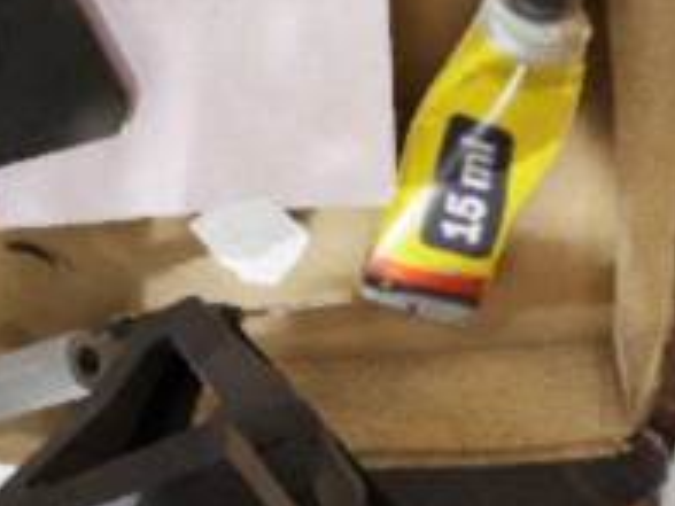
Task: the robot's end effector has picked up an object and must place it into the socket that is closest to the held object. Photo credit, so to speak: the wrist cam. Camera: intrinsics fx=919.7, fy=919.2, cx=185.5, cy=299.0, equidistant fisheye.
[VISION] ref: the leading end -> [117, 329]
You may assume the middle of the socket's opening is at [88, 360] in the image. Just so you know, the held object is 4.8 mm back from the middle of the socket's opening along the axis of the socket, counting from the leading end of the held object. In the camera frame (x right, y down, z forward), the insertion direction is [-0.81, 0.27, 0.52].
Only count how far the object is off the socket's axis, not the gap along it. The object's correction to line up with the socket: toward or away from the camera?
Toward

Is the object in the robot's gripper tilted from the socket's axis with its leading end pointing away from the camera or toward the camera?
away

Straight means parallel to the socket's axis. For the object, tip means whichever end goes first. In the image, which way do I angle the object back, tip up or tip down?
Tip down

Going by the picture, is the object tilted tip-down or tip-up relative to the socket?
tip-up
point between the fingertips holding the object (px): [185, 317]
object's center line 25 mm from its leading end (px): [204, 318]
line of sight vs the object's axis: 49°
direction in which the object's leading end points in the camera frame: [-0.79, 0.12, 0.60]
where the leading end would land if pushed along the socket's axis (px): [101, 334]
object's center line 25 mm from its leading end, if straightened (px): [206, 300]
